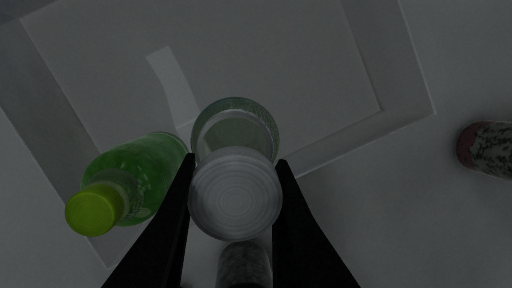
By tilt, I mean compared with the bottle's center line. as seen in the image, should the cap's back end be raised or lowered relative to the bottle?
it should be raised.
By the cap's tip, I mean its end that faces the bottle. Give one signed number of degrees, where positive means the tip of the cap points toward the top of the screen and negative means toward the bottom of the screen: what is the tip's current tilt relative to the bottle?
7
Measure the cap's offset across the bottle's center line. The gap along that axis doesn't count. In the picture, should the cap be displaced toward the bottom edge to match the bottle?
No
